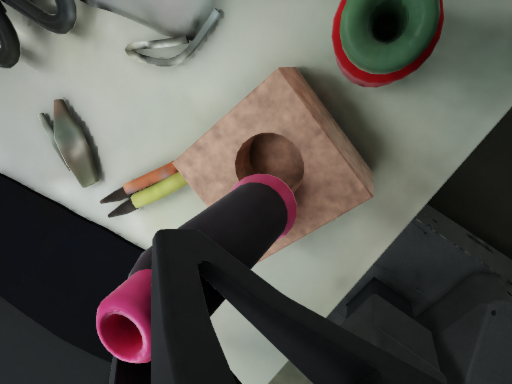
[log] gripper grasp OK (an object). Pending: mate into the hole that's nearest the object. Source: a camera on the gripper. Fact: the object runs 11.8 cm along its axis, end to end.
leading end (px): (262, 207)
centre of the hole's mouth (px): (268, 168)
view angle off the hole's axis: 23 degrees
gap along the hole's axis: 11.0 mm
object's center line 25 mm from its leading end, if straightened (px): (248, 226)
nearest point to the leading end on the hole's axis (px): (263, 173)
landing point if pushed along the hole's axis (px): (268, 200)

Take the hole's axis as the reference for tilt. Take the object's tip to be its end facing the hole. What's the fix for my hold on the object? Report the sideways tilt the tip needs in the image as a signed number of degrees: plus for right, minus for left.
-2°

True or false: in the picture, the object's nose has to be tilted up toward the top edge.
True

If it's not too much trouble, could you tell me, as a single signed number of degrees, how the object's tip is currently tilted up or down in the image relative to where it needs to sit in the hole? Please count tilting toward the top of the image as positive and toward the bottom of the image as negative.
-6°

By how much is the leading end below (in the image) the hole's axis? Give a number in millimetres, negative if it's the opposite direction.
+20.1
